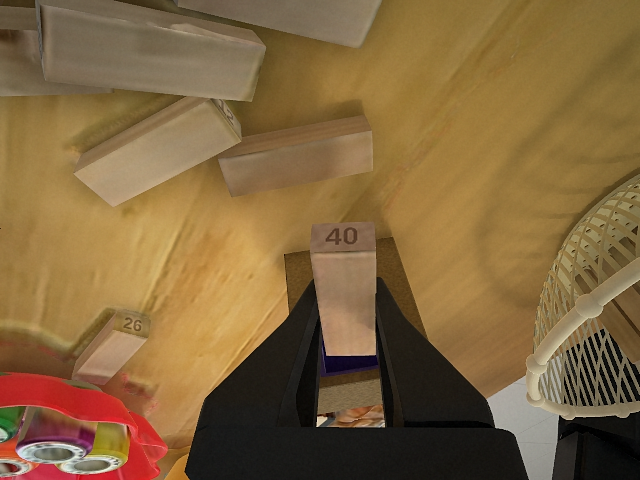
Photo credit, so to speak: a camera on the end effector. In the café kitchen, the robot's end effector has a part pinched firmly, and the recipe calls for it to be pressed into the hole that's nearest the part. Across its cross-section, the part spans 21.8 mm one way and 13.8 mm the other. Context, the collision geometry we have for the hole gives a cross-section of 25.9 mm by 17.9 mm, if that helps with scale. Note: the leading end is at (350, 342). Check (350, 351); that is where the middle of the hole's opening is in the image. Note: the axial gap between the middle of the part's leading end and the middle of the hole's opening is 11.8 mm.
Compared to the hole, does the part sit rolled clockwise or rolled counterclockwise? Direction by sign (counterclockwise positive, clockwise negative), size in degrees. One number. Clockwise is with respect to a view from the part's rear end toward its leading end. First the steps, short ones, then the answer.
Across its leading end, its midline runs from (326, 342) to (375, 341)
Matched to the hole, that would run from (326, 345) to (374, 338)
So it's rolled about 9° clockwise
So: -9
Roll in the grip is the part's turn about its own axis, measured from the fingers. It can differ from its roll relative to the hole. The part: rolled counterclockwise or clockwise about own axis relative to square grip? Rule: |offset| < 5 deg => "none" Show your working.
Across its leading end, its midline runs from (326, 342) to (375, 341)
Square in the fingers, that would run from (326, 342) to (375, 341)
So it's rolled about 0°
So: none
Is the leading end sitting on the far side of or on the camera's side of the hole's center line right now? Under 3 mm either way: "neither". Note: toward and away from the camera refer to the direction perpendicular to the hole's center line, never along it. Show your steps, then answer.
Leading end at (350, 342), hole at (350, 351)
Gap along the axis ≈ 11.8 mm
Pushed straight in, it lands at (352, 355)
Its miss has a component of 3.8 px towards the camera
Scale that way ≈ 1.97 px/mm
Offset = 3.8 / 1.97 = 1.9 mm
So: neither
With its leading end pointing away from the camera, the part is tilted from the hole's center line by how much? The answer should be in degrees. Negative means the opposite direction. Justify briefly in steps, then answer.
Leading end at (350, 342)
50 mm back along its center line: (345, 268)
If it were straight, that would be at (343, 271)
The difference has a component of 2.8 px away from the camera
At about 2.17 px/mm, that's 2.8 / 2.17 = 1.3 mm
Its rear end leans asin(1.3 / 50) = 1° that way, so its leading end points towards the camera
So: -1
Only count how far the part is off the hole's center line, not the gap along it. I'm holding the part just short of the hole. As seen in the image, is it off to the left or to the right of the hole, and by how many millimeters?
To the right, 0.7 mm
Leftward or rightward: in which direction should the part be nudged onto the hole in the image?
Leftward
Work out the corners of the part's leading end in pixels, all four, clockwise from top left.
(327, 329), (374, 328), (375, 355), (326, 356)
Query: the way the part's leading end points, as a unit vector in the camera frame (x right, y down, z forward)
[0.09, 0.70, 0.71]
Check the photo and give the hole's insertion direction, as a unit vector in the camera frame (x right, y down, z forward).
[0.10, 0.68, 0.72]
